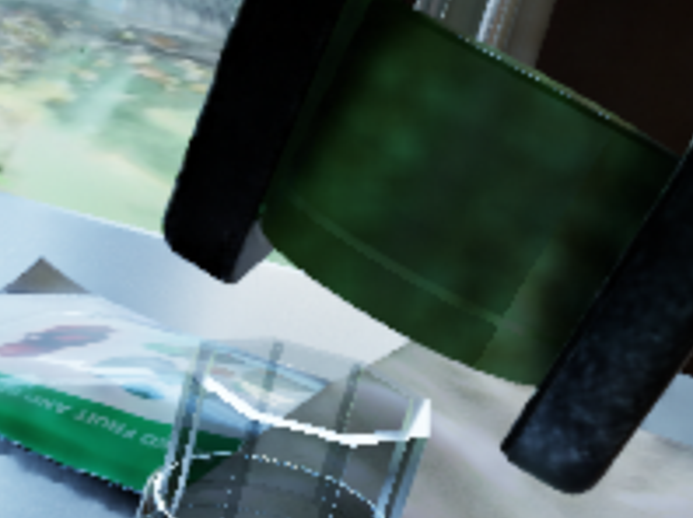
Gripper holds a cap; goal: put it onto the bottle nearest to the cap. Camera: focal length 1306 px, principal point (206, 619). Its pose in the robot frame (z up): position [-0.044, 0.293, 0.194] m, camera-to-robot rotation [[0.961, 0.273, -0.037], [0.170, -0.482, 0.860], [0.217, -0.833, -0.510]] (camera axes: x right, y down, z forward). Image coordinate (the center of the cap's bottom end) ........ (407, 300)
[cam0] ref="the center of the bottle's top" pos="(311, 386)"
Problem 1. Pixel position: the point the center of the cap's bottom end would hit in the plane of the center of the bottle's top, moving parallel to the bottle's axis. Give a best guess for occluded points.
(377, 397)
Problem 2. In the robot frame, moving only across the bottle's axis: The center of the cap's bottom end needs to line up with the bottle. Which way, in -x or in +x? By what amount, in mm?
-x, 5.3 mm
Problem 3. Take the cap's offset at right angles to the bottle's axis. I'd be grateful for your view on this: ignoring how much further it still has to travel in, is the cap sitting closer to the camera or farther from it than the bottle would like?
farther
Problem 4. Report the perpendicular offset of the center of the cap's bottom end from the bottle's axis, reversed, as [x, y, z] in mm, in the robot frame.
[-5.3, -1.7, 0.0]
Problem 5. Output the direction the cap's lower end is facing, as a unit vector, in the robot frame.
[-0.22, -0.08, -0.97]
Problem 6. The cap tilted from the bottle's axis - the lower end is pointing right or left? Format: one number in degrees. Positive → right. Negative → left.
-12
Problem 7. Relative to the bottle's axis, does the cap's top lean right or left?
right
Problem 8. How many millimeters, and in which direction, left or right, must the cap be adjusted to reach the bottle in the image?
5.2 mm, left
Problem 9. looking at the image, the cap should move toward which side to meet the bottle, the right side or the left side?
the left side
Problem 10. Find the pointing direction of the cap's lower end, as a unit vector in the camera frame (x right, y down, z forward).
[-0.43, 0.79, 0.44]
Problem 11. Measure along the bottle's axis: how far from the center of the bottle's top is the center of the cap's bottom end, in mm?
8.1 mm
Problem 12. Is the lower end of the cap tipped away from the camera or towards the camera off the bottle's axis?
towards
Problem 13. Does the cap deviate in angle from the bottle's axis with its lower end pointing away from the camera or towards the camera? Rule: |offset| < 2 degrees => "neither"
towards
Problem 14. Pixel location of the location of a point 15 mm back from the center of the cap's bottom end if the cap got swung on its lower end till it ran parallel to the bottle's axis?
(469, 97)
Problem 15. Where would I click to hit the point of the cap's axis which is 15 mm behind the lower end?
(511, 113)
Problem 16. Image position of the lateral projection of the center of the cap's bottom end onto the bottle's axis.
(339, 288)
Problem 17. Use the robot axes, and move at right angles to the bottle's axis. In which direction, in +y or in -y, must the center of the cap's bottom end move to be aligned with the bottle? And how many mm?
-y, 1.7 mm
